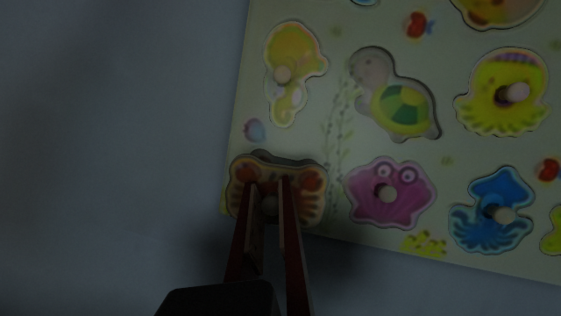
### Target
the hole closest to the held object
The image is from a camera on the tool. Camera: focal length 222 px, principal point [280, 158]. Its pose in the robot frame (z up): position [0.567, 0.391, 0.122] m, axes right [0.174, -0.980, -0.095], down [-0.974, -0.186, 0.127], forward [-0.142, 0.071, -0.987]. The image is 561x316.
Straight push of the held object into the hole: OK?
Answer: Not yet. Tilt the held object's rear end 3° left and 16° up in the image, pivoting on its leading end. Turn it 3° clockwise, as seen from its rear end. Shift the held object 1.0 mm left and 2.8 mm down in the image. Then guide it straight in.
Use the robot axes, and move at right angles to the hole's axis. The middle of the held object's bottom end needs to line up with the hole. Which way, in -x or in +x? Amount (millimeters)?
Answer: -x, 3.0 mm
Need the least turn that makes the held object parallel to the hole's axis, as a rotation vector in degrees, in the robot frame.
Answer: [-6, 15, 0]
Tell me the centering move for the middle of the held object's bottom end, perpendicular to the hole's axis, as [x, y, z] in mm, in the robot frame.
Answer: [-3.0, 0.5, 0.0]
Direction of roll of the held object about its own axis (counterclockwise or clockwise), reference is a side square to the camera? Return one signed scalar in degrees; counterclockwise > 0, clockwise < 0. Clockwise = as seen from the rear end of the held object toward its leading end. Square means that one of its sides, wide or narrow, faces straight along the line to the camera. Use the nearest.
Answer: -3
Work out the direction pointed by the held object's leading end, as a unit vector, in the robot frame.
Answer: [0.26, 0.10, -0.96]
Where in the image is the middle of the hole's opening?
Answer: [280, 182]
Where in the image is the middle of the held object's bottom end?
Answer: [276, 191]
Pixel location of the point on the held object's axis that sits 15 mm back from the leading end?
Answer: [275, 206]
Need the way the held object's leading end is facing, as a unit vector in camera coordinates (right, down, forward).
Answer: [0.04, -0.39, 0.92]
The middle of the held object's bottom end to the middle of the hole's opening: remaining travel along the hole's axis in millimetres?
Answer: Unclear from nearly end-on: about 22 to 40 mm. A look from the side would help.
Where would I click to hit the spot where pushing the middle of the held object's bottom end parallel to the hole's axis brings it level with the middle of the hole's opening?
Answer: [281, 178]
